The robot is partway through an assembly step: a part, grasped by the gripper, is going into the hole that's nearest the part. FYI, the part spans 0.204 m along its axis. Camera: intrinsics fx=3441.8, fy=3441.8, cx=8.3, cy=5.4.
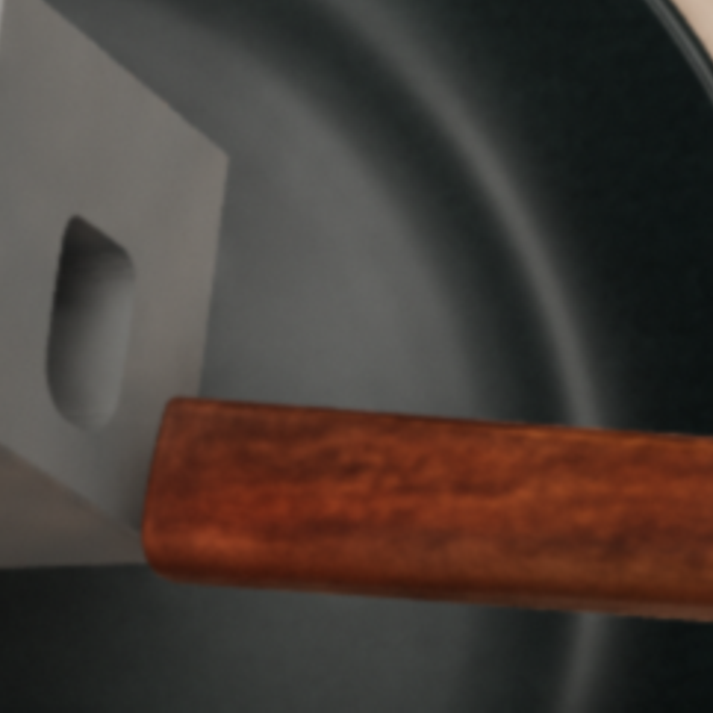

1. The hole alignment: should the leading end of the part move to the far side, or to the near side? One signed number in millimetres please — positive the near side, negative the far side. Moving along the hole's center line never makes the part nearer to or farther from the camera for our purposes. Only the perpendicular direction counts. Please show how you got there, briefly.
Leading end at (169, 491), hole at (90, 328)
Gap along the axis ≈ 5.2 mm
Pushed straight in, it lands at (122, 493)
Its miss has a component of 22.2 px to the far side
Scale that way ≈ 5.37 px/mm
Offset = 22.2 / 5.37 = 4.1 mm
Answer: 4.1
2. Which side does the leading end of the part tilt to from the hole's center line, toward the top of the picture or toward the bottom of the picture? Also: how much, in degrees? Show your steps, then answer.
Leading end at (169, 491)
50 mm back along its center line: (652, 526)
If it were straight, that would be at (662, 468)
The difference has a component of 56.5 px toward the bottom of the picture
At about 11.58 px/mm, that's 56.5 / 11.58 = 4.9 mm
Its tail end leans asin(4.9 / 50) = 6° that way, so its leading end points toward the top of the picture
Answer: up, 6°
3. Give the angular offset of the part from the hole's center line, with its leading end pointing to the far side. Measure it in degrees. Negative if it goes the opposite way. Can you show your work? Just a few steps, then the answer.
If it were straight, the part would be seen about 60° from end-on
It's seen about 57° from end-on
Its tail end leans 60 - 57 = 3° to the near side, so its leading end points to the far side
Answer: 3
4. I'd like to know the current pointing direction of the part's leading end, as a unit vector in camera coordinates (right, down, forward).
[-0.81, 0.02, 0.58]
